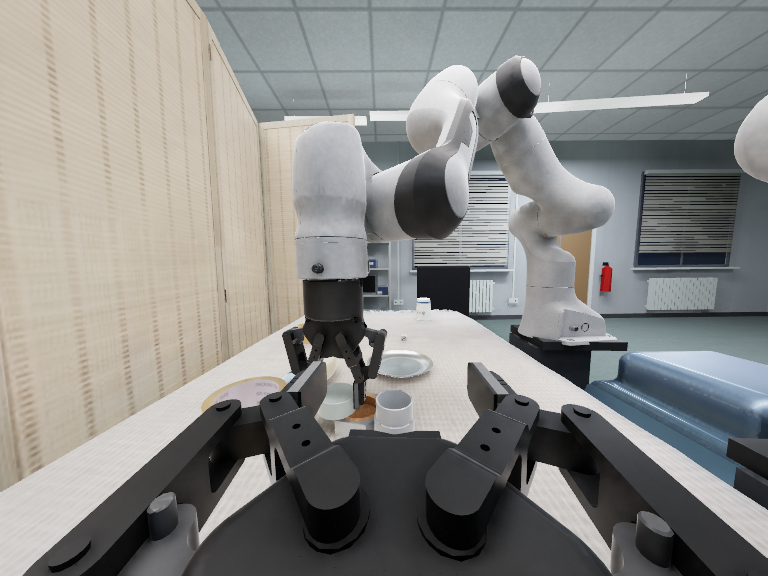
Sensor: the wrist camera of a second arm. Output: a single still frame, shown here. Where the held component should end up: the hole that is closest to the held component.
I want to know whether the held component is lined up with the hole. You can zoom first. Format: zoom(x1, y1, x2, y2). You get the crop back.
zoom(240, 320, 400, 480)
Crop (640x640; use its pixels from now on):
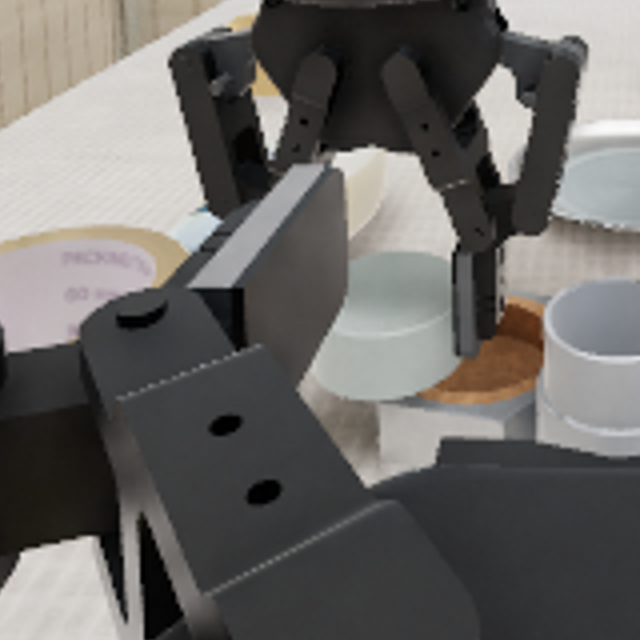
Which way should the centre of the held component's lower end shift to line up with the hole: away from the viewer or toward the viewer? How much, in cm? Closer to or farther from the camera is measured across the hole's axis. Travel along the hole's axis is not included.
Unclear from this view: probably between 0.20 cm away and 1.20 cm away. I'd look again from closer, or from another side.
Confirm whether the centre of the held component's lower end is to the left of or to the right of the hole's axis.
left
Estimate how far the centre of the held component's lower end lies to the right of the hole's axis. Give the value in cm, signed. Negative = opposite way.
-3.01
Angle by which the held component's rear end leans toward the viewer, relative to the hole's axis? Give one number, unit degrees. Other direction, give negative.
1
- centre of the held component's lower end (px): x=390, y=350
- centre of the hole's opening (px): x=478, y=343
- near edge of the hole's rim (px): x=483, y=392
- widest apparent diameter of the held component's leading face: 157 px
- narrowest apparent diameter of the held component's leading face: 91 px
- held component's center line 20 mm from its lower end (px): x=388, y=294
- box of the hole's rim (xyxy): [402, 301, 554, 393]
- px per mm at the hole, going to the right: 2.9
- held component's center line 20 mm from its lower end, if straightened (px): x=388, y=294
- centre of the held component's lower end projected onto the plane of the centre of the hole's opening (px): x=390, y=362
